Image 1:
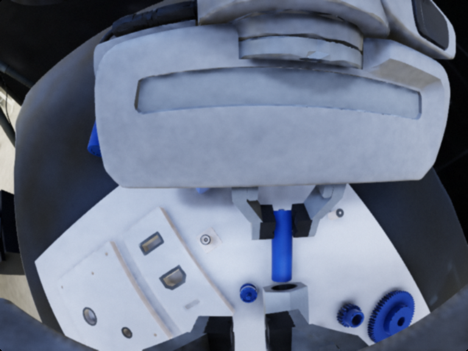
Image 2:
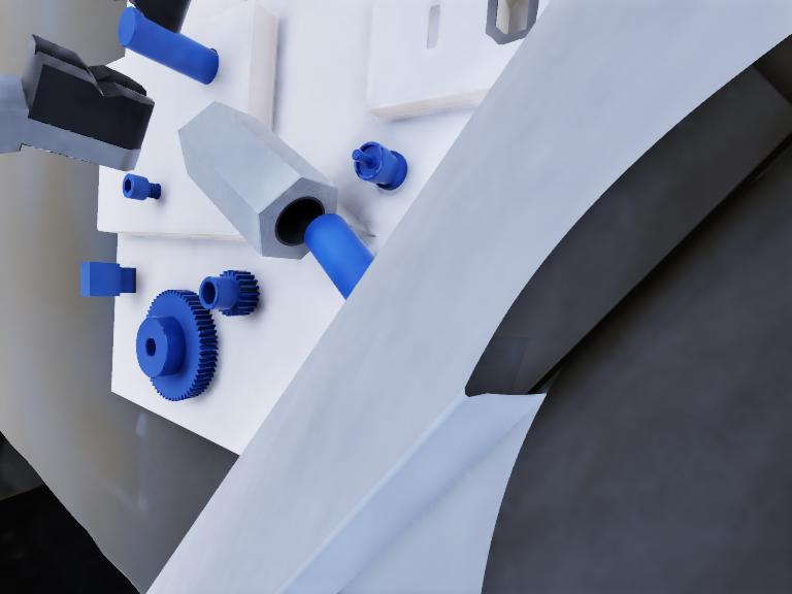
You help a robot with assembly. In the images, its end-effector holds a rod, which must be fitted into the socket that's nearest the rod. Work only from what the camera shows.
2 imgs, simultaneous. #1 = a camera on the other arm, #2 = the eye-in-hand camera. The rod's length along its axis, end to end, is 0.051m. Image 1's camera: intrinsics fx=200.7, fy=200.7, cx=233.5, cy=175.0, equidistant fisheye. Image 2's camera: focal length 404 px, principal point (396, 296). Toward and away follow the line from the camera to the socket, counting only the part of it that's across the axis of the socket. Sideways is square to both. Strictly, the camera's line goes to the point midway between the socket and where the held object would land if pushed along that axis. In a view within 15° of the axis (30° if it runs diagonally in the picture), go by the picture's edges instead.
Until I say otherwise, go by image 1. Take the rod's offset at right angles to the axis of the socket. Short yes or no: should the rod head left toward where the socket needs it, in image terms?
No
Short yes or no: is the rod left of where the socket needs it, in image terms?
Yes
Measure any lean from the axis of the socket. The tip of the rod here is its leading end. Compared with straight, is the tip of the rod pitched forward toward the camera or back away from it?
The tip is pitched back away from the camera.
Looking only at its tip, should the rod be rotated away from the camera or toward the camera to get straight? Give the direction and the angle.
Toward the camera, 8°
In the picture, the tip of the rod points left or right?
left
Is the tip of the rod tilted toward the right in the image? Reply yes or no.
no
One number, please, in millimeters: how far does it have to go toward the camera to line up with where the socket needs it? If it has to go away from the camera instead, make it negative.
+6.9 mm
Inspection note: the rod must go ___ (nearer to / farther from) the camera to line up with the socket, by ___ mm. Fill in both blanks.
Nearer to, 6.9 mm
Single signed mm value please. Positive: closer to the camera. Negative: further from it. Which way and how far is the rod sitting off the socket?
-6.9
